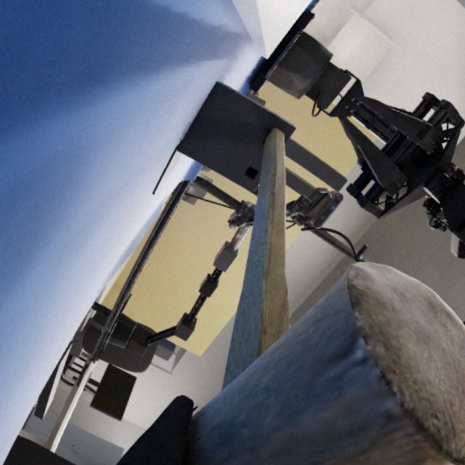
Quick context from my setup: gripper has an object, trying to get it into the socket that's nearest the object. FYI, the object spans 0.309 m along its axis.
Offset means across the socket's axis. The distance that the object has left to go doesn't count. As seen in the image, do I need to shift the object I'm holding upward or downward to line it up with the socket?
downward
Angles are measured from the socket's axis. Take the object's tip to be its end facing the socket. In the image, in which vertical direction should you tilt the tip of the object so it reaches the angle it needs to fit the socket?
Down
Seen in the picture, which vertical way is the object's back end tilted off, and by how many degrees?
Down, 9°
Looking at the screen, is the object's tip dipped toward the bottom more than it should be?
No
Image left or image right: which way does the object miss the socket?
Image right
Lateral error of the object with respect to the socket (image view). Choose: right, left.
Right
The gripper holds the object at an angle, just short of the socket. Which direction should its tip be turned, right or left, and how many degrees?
Left, 3 degrees
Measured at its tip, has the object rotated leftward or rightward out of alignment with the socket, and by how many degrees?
Rightward, 3°
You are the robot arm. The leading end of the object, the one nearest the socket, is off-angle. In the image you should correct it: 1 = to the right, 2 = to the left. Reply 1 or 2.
2
